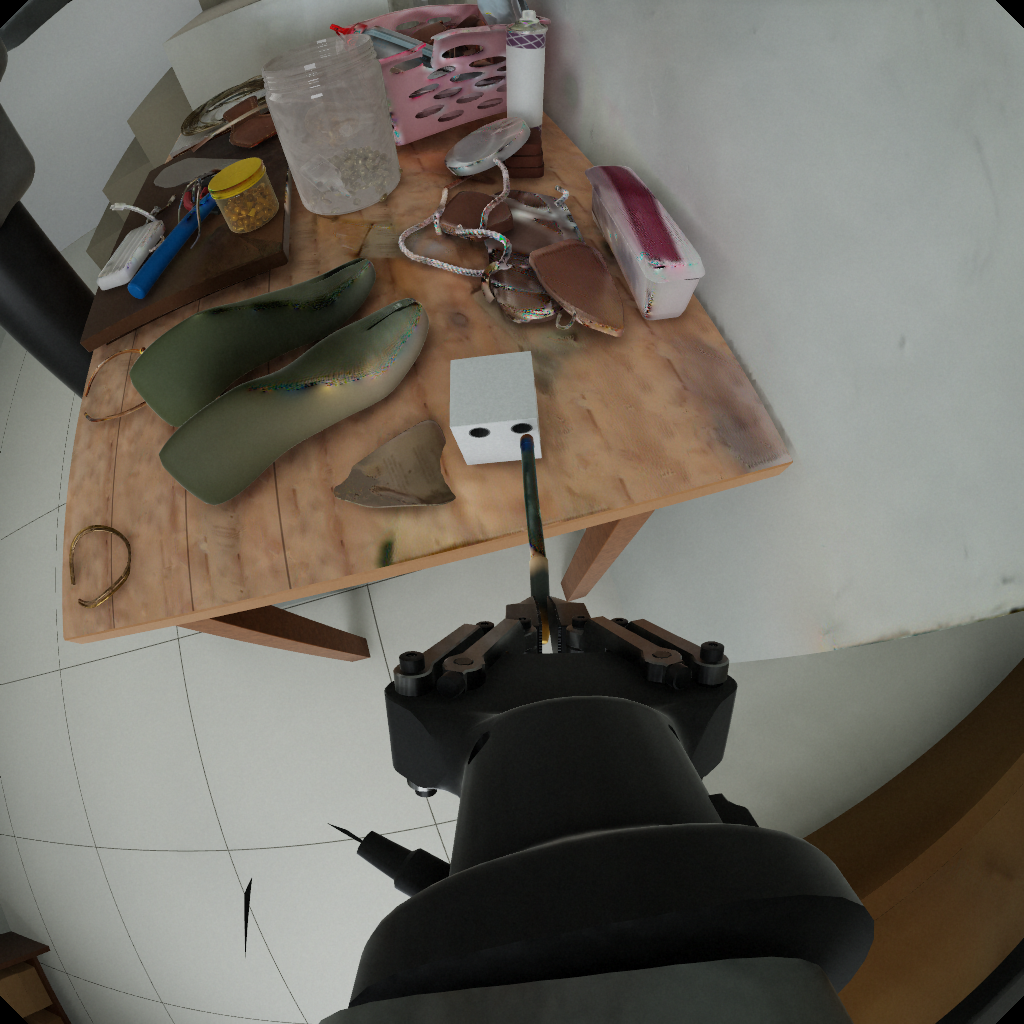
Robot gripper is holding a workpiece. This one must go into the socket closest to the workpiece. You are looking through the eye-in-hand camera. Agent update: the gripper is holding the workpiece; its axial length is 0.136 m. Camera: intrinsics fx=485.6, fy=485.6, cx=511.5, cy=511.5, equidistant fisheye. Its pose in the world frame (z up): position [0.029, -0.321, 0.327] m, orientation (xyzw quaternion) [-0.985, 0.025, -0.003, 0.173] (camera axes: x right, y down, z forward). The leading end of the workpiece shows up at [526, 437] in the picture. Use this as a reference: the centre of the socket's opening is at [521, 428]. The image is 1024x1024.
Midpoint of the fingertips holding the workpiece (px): [540, 601]
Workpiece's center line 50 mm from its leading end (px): [531, 498]
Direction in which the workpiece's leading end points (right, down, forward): [-0.04, -0.79, 0.62]
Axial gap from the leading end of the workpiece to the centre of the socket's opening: 7.6 mm
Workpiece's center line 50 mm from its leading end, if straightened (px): [531, 512]
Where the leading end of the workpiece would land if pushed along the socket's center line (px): [525, 426]
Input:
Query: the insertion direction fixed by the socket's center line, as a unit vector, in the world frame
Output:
[0.00, 1.00, 0.00]
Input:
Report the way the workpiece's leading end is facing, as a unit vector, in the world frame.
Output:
[0.01, 0.95, -0.31]
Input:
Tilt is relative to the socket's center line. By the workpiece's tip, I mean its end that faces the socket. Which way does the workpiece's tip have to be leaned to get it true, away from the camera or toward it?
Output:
Toward
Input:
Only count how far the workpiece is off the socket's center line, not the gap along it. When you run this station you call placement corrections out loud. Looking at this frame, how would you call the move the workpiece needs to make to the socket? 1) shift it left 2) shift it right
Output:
1
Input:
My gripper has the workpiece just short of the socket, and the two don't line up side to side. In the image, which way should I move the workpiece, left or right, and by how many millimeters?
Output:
Left, 2.7 mm
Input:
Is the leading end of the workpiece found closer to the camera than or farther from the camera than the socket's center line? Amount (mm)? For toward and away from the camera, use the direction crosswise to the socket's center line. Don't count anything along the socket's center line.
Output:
Closer, 1.8 mm
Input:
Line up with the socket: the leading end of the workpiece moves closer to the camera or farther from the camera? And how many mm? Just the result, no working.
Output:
Farther, 1.8 mm
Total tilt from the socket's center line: 18 degrees
